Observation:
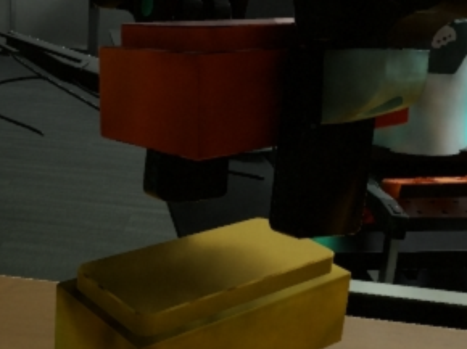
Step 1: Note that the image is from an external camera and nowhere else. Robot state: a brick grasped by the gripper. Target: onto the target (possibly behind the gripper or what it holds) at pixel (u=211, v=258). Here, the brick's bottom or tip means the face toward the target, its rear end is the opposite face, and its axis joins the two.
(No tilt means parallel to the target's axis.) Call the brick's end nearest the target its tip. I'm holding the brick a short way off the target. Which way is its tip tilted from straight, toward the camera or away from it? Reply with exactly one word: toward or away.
toward

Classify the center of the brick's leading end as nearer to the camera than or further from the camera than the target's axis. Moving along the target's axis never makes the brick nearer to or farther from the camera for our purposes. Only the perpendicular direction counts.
Further

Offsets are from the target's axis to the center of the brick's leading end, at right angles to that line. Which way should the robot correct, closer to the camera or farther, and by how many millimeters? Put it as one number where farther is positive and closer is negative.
-1.6 mm

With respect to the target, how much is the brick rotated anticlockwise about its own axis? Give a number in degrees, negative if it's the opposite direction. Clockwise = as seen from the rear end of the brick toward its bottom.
0.1

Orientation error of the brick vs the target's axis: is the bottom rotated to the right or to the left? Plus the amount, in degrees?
Right, 4.8°

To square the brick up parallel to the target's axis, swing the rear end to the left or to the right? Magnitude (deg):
Right, 4.8°

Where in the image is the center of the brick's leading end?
(261, 129)

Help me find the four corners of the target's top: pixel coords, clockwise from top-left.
(70, 265), (261, 215), (341, 253), (142, 319)

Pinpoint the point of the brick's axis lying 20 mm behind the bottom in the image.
(262, 38)

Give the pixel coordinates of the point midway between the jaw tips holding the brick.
(246, 217)

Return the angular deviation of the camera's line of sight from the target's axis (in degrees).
64.9°

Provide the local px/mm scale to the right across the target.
4.3

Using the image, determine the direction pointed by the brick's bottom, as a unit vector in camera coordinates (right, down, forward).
[0.01, 0.98, 0.18]

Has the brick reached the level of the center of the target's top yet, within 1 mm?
No

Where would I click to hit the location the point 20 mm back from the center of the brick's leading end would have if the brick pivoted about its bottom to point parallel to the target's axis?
(270, 39)

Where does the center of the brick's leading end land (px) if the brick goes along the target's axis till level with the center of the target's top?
(248, 259)

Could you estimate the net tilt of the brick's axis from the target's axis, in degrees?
7.2°
